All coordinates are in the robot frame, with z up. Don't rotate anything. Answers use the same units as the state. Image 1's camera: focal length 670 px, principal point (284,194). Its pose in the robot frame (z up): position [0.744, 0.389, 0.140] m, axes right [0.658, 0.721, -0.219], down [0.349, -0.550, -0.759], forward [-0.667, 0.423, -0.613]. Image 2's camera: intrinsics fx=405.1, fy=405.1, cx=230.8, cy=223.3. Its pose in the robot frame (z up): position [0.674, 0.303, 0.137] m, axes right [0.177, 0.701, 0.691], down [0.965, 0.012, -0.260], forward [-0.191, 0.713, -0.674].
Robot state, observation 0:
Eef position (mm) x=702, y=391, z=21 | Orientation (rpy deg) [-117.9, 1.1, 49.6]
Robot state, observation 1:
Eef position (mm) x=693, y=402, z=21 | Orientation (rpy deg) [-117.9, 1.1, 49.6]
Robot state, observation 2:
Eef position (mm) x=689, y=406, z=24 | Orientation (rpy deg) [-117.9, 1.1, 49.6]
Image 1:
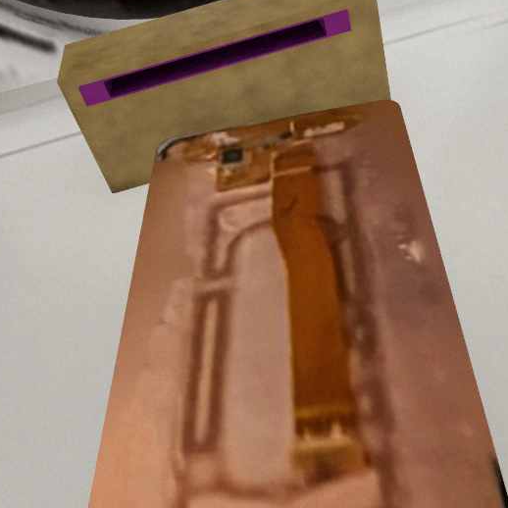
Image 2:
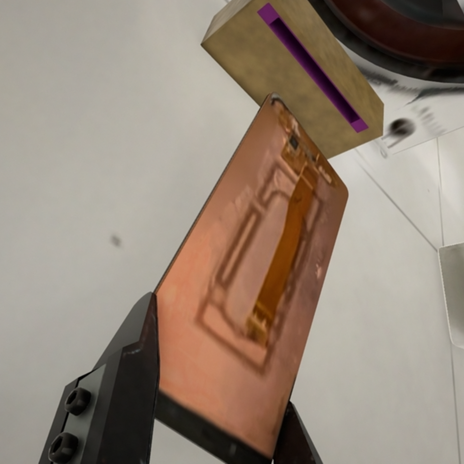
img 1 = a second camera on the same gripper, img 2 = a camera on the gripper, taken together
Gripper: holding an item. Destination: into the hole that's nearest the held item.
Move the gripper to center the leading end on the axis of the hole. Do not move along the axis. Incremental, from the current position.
x=-7, y=-11, z=7

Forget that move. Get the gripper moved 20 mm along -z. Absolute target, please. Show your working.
Now at x=689, y=406, z=24
Move by x=0, y=0, z=-20
x: 689 + 0 = 689
y: 406 + 0 = 406
z: 24 - 20 = 4
=> x=689, y=406, z=4
